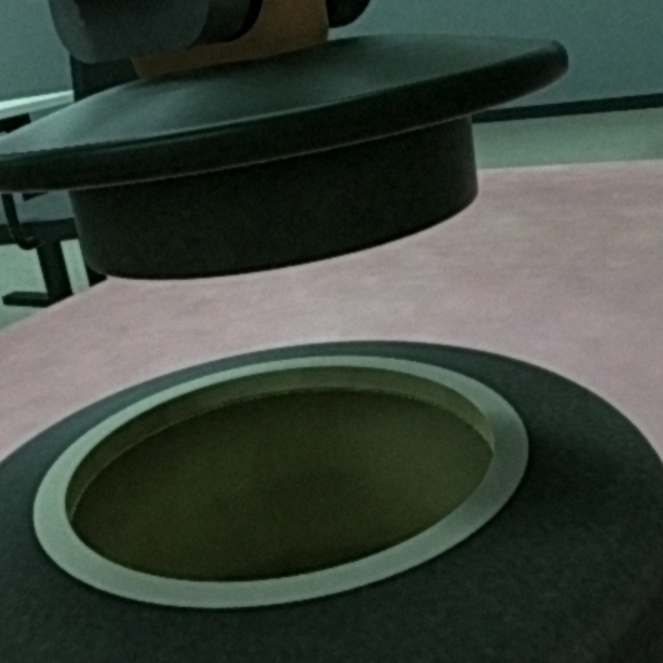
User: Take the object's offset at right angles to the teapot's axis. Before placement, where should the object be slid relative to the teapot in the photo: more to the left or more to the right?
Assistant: It should be slid more to the left.
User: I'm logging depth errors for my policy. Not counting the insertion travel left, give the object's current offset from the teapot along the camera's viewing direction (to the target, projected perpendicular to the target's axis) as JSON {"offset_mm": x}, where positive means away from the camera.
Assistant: {"offset_mm": -2}
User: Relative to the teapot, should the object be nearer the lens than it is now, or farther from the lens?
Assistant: Farther
